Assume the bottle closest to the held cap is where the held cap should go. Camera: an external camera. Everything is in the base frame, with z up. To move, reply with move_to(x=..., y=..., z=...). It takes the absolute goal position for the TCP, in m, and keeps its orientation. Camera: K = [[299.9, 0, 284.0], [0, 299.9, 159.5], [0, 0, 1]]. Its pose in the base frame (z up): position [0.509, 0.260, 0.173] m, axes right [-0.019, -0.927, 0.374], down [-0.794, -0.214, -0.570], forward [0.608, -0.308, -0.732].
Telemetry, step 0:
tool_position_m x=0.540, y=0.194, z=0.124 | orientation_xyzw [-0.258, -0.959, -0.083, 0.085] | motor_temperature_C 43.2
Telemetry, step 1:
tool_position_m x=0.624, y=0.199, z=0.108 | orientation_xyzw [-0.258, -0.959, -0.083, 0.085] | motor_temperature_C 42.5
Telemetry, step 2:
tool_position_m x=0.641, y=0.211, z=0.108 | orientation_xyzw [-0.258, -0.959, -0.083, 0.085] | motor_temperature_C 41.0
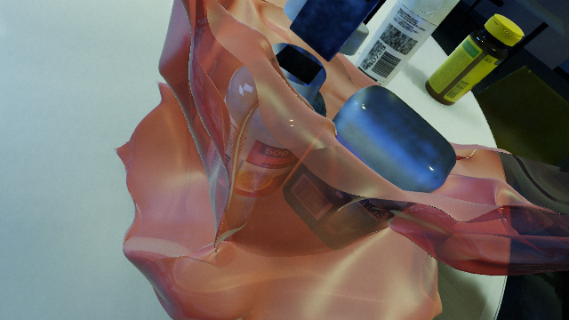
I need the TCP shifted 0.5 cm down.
move_to(x=0.641, y=0.211, z=0.103)
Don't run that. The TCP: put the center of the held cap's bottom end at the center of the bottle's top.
move_to(x=0.632, y=0.216, z=0.093)
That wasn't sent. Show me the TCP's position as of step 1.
x=0.624, y=0.199, z=0.108
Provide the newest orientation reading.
[-0.258, -0.959, -0.083, 0.085]
